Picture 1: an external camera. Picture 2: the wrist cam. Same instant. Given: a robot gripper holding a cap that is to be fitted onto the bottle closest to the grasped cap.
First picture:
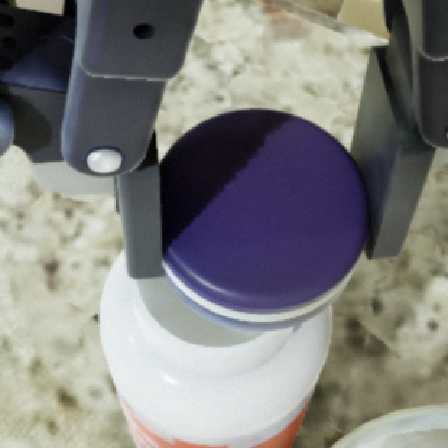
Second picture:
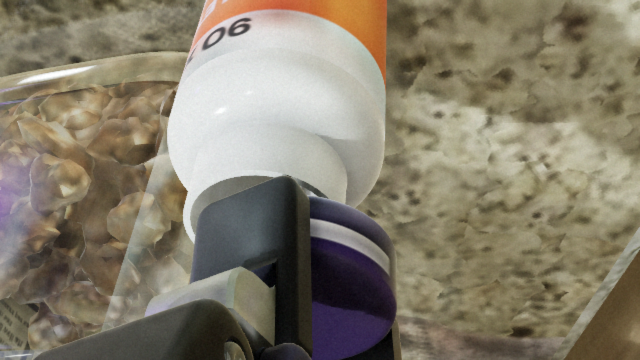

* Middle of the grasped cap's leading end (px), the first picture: (255, 232)
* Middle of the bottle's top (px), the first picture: (216, 268)
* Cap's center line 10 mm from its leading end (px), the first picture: (259, 209)
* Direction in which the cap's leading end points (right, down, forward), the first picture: [-0.02, 0.51, 0.86]
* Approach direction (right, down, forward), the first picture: [0.00, 0.52, 0.86]
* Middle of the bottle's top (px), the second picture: (263, 226)
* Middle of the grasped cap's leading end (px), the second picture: (302, 255)
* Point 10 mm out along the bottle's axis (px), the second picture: (257, 264)
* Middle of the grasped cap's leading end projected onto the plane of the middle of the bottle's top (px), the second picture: (303, 243)
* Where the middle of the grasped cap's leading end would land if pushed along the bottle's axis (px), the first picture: (254, 239)
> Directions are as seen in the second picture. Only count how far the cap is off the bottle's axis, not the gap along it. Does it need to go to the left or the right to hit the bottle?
left
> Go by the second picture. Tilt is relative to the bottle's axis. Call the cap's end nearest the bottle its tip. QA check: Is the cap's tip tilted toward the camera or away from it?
The tip is tilted 2° toward the camera.
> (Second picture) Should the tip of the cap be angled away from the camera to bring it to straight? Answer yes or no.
yes
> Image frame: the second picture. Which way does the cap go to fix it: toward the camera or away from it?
Toward the camera, 4 mm.
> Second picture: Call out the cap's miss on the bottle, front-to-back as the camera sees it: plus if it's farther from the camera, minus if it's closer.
+4 mm
